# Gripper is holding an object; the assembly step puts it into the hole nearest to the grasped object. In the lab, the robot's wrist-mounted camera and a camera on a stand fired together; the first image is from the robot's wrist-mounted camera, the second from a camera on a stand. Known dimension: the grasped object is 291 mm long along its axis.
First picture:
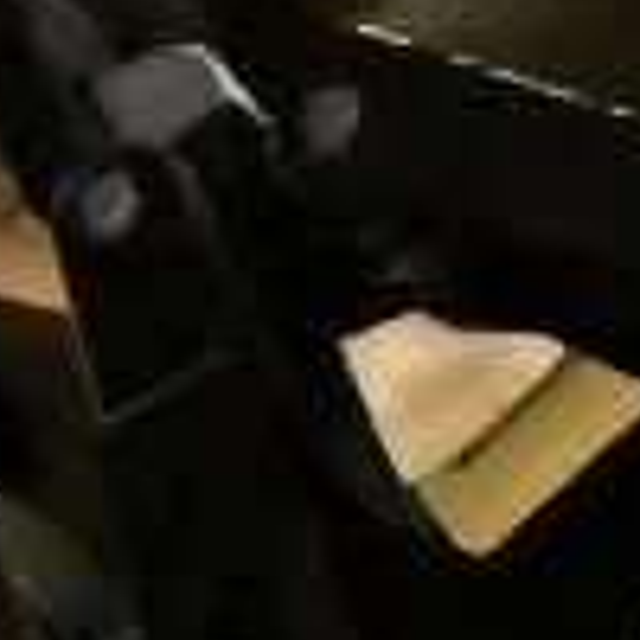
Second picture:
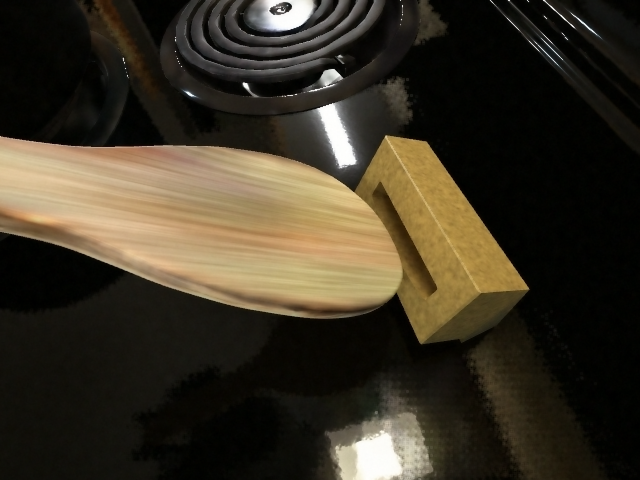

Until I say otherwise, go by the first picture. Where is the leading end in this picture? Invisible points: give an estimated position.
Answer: (497, 407)

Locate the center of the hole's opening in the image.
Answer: (516, 395)

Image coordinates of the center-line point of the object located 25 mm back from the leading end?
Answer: (476, 397)

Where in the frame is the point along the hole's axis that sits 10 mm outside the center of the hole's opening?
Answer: (504, 386)

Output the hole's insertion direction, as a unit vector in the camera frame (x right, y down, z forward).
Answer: [0.32, 0.42, 0.85]

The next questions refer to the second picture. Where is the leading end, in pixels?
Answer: (390, 245)

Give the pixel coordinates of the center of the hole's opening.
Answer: (398, 238)

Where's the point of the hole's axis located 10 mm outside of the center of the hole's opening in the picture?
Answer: (376, 238)

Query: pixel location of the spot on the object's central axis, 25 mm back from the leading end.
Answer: (334, 235)

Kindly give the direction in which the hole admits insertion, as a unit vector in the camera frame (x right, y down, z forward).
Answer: [0.90, 0.01, 0.43]

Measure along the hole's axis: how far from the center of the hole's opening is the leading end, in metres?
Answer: 0.0075 m

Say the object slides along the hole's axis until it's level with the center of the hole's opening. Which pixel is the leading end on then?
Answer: (407, 245)

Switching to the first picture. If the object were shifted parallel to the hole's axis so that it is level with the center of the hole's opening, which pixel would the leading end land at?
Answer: (506, 414)

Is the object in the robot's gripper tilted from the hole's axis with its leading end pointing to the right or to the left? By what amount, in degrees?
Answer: 7° left

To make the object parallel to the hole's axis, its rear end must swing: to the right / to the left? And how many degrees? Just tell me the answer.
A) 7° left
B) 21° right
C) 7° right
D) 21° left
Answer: A

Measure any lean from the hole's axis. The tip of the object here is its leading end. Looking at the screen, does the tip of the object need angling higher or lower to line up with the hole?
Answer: Lower

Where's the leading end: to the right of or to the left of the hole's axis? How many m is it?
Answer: 0.0028 m left

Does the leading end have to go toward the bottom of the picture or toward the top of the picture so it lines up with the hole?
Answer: Up

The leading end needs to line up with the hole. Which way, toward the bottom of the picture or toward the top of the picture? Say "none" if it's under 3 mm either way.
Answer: Up

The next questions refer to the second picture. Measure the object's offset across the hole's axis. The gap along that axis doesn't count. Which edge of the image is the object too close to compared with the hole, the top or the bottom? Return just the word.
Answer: bottom
